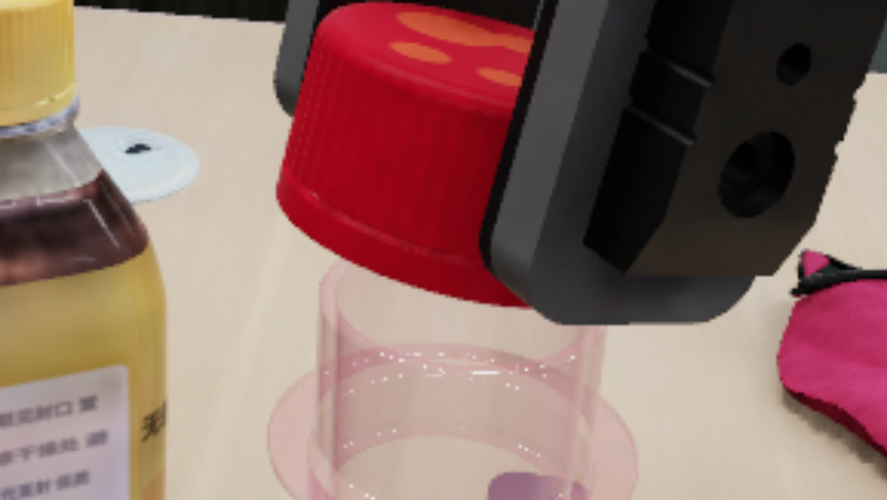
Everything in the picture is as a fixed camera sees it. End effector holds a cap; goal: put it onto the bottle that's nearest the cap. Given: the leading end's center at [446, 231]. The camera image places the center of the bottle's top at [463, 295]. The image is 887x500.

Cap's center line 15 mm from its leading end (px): [493, 62]
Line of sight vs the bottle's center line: 61°
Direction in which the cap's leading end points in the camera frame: [-0.23, 0.92, 0.31]
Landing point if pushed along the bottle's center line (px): [439, 299]
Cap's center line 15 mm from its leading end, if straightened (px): [461, 64]
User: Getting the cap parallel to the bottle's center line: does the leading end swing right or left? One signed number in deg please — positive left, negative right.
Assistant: -10
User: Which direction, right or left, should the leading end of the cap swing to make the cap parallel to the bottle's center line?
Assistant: Right
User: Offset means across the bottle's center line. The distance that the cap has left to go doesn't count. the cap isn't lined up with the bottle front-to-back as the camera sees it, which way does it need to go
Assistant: back, away from the camera
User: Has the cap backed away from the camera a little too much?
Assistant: No
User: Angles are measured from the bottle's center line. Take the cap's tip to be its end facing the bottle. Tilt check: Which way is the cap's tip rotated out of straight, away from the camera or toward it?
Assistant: The tip is rotated 7° toward the camera.
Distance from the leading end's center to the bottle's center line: 2.3 mm
